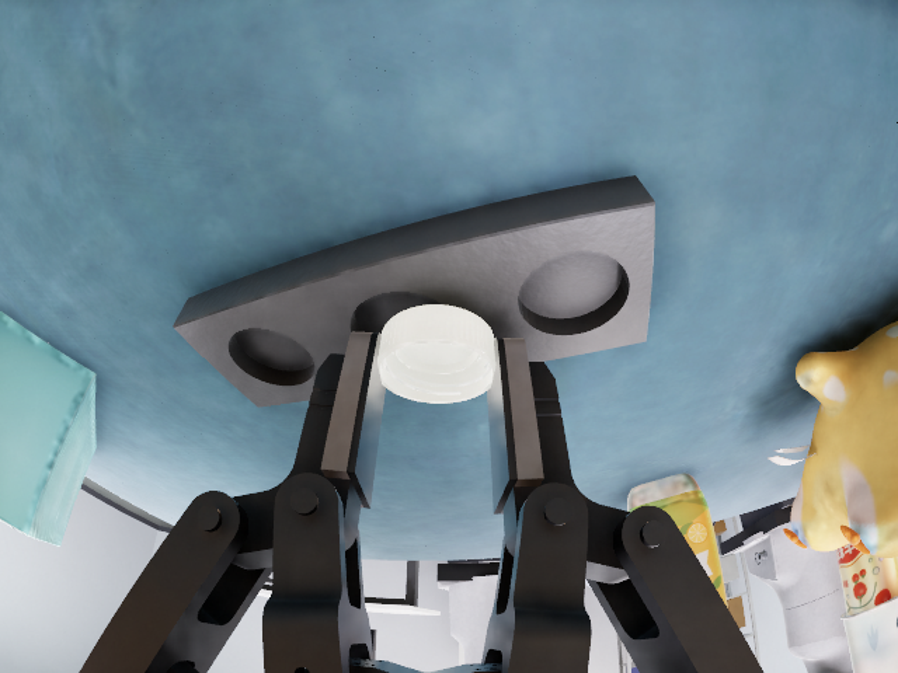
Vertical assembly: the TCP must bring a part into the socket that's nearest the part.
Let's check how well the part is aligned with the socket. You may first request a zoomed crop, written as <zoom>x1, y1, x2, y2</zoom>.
<zoom>250, 90, 610, 450</zoom>
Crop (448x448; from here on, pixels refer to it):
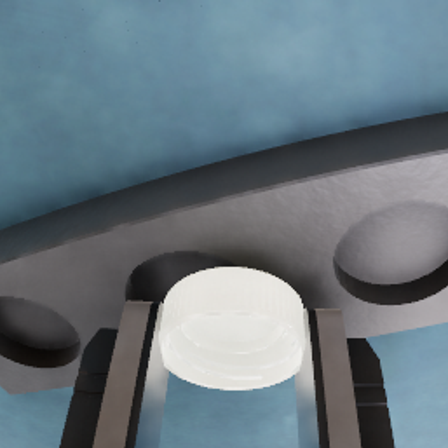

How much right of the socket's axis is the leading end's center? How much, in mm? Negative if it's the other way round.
9.2

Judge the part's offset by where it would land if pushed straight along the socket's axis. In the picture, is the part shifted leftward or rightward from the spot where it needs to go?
It's shifted rightward.

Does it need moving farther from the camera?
Yes.

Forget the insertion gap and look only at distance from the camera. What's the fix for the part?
Move it away from the camera.

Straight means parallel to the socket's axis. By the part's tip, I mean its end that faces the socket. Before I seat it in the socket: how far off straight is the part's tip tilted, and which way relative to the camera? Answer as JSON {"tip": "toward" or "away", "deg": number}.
{"tip": "toward", "deg": 4}

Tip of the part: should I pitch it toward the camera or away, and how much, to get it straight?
Away, 4°

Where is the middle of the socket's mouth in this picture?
(191, 300)

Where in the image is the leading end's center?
(233, 310)

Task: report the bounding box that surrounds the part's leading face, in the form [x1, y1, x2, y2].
[163, 264, 303, 347]

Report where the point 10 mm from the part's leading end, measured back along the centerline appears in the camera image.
(231, 351)

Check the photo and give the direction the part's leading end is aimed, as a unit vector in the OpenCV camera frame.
[0.02, -0.80, 0.60]

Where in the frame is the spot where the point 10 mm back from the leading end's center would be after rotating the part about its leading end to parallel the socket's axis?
(232, 349)

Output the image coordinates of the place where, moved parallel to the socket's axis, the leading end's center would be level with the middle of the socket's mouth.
(234, 288)
